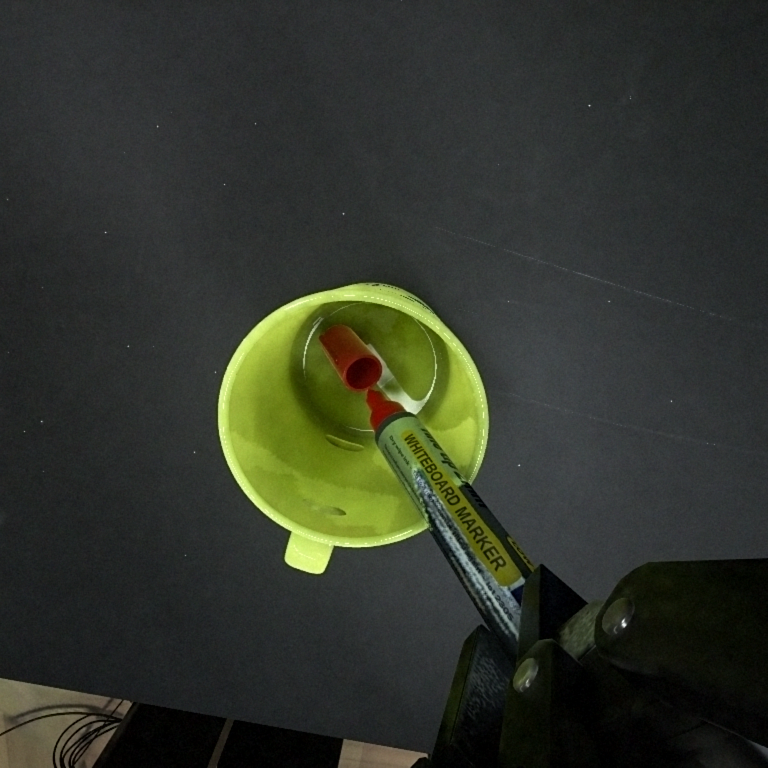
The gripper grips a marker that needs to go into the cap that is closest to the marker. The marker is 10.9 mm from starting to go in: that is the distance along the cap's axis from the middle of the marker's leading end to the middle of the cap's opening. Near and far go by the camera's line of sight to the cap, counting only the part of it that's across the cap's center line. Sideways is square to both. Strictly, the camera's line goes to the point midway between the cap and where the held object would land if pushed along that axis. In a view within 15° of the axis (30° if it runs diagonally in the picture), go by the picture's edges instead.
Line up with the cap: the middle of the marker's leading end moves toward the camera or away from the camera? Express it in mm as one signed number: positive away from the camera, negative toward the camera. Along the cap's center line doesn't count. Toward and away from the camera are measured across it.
-0.5
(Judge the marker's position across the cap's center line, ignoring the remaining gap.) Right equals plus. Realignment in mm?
2.2 mm
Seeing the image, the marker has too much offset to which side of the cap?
The left
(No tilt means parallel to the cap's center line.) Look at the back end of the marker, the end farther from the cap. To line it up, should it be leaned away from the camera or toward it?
Toward it
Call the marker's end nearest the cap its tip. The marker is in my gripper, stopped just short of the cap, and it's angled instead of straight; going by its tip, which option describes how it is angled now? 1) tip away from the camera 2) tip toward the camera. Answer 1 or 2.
2
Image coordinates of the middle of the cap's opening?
(363, 373)
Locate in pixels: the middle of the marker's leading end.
(369, 390)
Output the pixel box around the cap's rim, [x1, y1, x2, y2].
[346, 357, 379, 389]
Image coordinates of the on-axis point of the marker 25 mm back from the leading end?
(394, 427)
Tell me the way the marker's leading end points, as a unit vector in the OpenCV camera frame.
[-0.40, -0.53, 0.75]
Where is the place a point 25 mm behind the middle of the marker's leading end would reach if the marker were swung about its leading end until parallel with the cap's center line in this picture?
(394, 425)
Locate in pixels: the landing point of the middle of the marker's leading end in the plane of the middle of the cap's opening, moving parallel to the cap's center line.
(359, 377)
